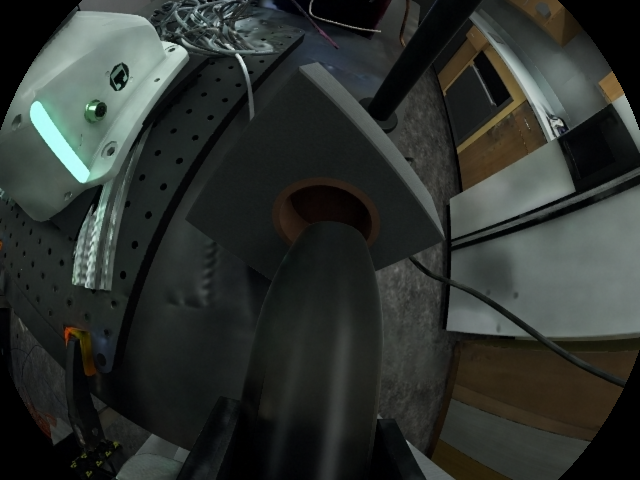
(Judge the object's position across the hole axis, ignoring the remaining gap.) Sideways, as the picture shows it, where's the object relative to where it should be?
Too far right
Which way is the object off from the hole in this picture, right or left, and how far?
Right, 4 mm
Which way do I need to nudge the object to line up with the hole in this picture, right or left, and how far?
Left, 4 mm
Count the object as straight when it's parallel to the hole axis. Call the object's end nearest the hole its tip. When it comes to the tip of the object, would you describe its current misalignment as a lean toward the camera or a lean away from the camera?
Toward
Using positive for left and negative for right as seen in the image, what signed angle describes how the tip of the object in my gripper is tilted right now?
2°
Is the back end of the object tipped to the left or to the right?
right
